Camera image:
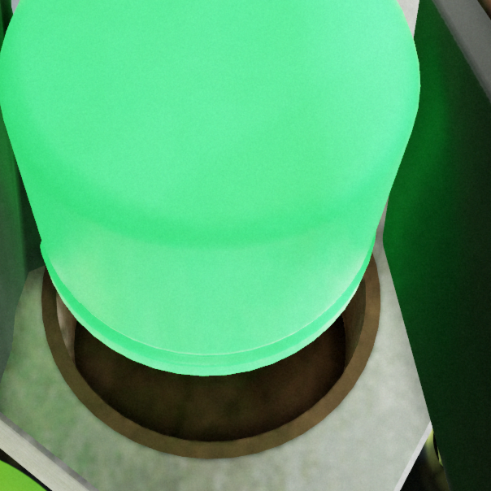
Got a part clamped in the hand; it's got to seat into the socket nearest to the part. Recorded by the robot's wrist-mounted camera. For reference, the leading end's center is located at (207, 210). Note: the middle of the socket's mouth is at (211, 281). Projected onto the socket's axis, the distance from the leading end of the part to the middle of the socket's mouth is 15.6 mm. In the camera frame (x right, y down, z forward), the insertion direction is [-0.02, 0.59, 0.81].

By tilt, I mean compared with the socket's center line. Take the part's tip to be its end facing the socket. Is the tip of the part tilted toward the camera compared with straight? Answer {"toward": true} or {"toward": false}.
{"toward": false}

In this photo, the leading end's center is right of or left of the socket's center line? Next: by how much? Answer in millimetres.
left, 1 mm
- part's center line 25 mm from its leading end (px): (210, 43)
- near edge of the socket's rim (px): (209, 441)
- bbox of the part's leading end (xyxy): [42, 76, 371, 377]
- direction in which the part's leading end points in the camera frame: [-0.02, 0.54, 0.84]
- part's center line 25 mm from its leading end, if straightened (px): (209, 27)
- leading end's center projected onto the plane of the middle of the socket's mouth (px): (206, 282)
